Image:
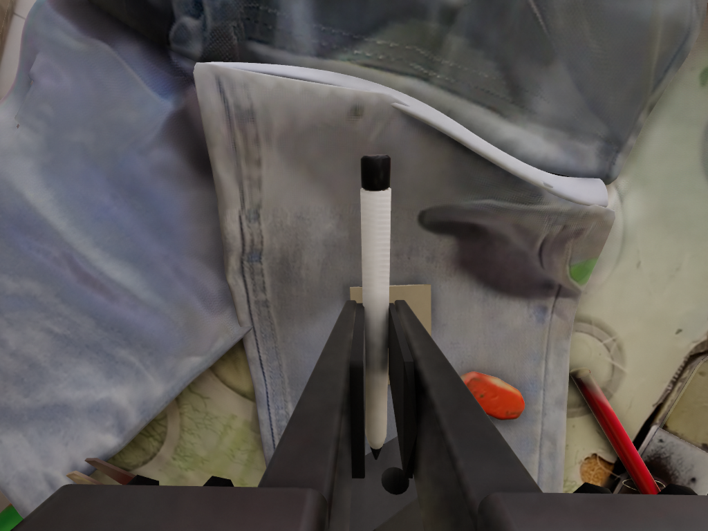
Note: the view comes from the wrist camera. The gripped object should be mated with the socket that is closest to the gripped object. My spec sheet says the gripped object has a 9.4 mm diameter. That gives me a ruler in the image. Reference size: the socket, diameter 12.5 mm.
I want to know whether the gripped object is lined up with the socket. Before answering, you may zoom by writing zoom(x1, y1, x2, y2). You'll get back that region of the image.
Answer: zoom(310, 410, 420, 520)
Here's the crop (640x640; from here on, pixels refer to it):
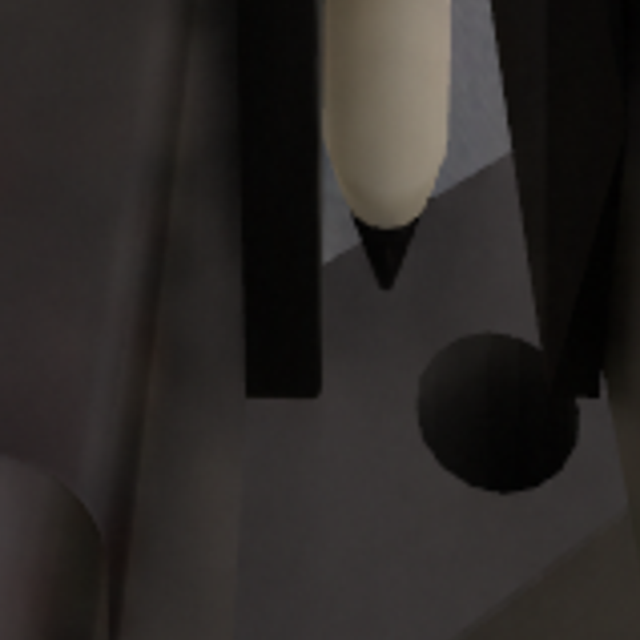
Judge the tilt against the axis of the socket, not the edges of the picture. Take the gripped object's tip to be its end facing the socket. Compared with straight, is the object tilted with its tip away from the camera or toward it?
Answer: It's tilted with its tip away from the camera.
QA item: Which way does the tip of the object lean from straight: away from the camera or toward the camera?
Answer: The tip leans 3° away from the camera.
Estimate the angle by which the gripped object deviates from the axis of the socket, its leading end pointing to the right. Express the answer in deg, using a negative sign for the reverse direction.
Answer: 0
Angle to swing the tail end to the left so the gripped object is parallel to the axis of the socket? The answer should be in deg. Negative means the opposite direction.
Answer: 0
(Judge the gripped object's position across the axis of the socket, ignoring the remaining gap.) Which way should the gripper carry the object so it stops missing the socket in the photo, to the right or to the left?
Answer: It should carry it to the right.
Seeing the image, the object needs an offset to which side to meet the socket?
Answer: The right
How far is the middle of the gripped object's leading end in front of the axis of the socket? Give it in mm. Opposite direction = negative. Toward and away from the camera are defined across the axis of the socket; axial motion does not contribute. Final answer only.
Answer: -6.2
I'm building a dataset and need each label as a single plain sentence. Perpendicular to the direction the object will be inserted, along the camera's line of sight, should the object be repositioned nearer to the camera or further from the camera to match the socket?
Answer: It should be repositioned nearer to the camera.
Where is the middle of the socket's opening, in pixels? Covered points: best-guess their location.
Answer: [496, 409]
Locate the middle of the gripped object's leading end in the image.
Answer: [385, 291]
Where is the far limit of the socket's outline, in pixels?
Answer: [495, 332]
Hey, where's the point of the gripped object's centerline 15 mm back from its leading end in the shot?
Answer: [385, 161]
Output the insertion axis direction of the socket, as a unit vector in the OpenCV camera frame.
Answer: [0.02, 0.94, 0.34]
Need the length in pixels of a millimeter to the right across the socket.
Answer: 13.0
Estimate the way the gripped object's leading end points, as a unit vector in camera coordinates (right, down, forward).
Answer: [0.03, 0.92, 0.39]
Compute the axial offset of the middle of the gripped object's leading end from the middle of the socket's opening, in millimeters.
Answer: 3.9
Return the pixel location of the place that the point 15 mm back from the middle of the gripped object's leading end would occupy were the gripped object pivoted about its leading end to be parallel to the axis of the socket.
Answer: [385, 151]
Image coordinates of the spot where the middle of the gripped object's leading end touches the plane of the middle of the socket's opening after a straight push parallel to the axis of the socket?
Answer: [385, 325]
